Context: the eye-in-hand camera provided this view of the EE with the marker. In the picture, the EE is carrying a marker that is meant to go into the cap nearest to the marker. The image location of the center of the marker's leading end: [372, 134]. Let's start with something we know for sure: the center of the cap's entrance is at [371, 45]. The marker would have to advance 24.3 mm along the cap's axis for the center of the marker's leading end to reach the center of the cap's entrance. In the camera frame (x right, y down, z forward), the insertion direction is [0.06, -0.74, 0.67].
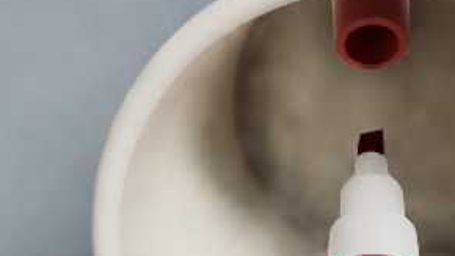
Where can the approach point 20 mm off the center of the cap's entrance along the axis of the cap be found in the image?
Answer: [374, 112]
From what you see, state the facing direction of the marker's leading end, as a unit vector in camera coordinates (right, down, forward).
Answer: [0.06, -0.72, 0.70]
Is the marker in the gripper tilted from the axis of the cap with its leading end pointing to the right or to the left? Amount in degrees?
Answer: 0°
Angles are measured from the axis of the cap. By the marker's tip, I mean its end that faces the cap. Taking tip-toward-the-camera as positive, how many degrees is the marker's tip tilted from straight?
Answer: -2 degrees
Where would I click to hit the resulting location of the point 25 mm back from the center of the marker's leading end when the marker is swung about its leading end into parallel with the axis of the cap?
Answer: [376, 238]
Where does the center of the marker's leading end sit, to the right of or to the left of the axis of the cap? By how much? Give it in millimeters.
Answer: 0 mm
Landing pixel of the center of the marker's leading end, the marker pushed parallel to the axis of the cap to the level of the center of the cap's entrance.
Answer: [369, 51]
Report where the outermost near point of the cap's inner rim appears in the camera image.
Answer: [371, 24]
